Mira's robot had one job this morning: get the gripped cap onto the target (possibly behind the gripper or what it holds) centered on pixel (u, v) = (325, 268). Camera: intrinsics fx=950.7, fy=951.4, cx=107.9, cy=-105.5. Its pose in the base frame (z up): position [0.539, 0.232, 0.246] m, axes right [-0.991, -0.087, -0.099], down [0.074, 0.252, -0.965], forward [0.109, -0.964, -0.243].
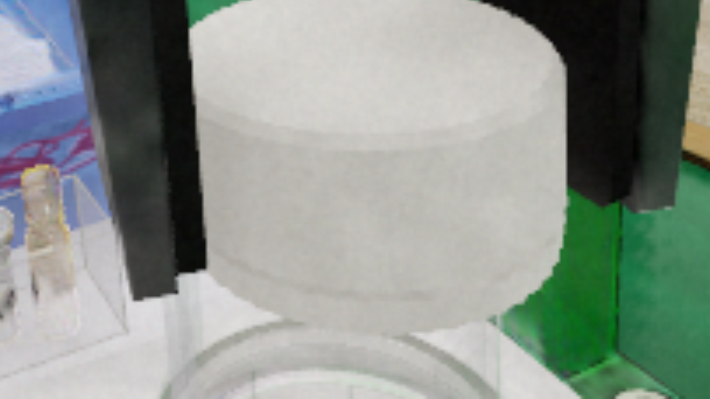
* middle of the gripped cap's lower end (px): [360, 210]
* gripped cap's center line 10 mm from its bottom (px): [357, 123]
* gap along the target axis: 2.6 mm
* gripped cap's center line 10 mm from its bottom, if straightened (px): [357, 124]
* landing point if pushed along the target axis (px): [361, 232]
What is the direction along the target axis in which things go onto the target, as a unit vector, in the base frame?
[0.00, 0.00, -1.00]
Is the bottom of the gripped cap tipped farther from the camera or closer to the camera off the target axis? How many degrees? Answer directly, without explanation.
1° closer
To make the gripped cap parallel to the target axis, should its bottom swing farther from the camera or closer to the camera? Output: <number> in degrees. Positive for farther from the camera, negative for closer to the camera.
+1
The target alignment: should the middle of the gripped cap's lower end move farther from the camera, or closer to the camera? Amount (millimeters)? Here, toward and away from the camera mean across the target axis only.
6.4 mm closer
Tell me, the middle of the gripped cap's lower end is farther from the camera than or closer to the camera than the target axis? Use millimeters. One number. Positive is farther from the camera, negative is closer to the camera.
+6.4
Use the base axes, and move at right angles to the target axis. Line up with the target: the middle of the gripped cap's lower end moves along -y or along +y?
+y
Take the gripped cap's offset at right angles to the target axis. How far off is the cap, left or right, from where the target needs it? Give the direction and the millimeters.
3.8 mm right
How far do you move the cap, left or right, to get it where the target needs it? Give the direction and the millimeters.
3.8 mm left
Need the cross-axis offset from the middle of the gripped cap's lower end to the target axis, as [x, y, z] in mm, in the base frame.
[4.5, 5.9, 0.0]
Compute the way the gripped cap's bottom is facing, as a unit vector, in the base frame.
[0.00, 0.01, -1.00]
